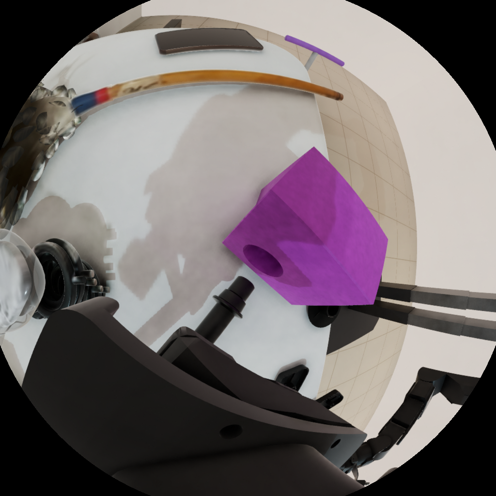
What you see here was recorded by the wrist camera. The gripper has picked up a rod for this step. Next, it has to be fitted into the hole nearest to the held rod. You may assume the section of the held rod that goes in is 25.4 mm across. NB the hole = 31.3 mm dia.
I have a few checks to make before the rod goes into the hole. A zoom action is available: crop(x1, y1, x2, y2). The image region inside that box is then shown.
crop(190, 230, 330, 370)
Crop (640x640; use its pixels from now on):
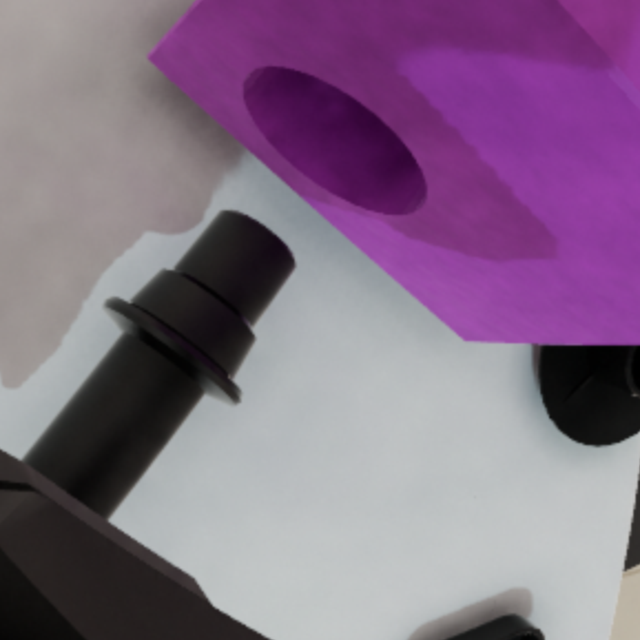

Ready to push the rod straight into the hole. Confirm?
Not yet. Move the rod 1.70 cm towards the camera. Then push it straight in.
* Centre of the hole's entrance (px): (331,145)
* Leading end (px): (258,237)
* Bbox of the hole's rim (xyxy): [242, 66, 426, 215]
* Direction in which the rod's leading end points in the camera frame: [0.57, -0.70, 0.42]
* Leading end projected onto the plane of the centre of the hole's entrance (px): (303,178)
